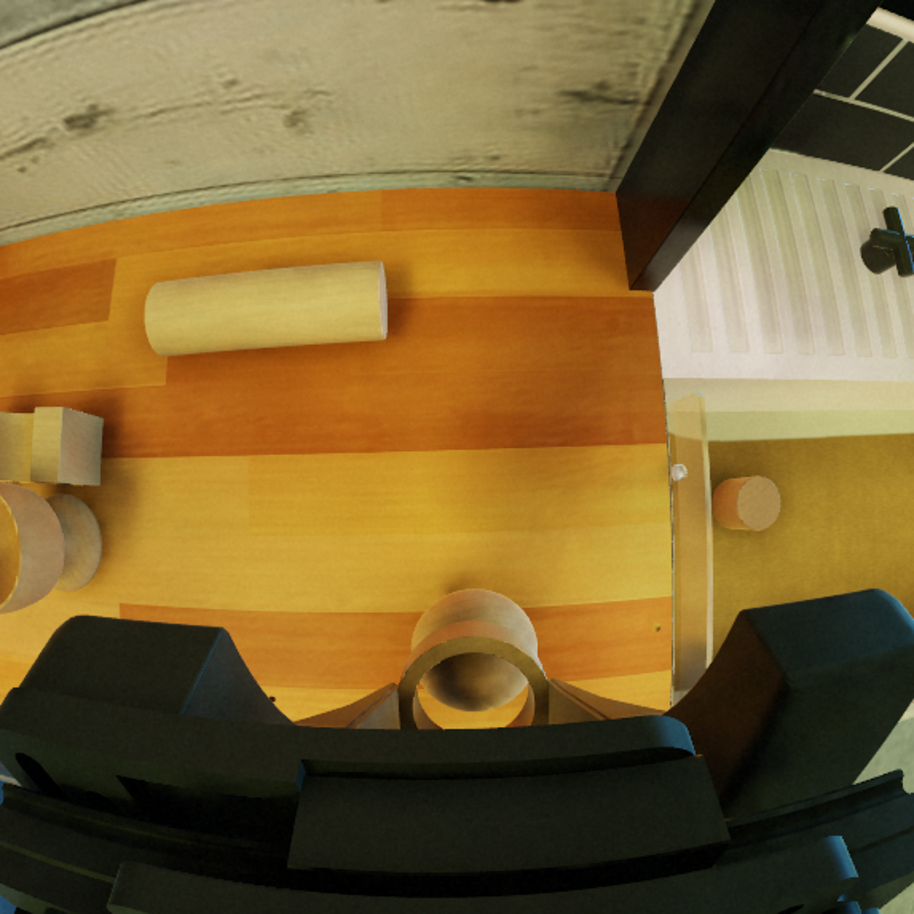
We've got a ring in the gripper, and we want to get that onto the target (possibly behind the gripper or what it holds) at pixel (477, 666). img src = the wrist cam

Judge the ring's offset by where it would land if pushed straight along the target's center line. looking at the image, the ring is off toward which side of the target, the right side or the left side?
the left side

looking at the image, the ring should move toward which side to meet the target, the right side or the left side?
the right side

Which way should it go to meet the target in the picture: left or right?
Right

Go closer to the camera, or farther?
Closer.

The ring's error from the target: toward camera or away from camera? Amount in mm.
Away from camera, 5 mm.

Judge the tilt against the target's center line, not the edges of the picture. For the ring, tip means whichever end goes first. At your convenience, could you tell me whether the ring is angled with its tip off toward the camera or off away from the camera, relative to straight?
Toward

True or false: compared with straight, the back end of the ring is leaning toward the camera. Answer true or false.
false
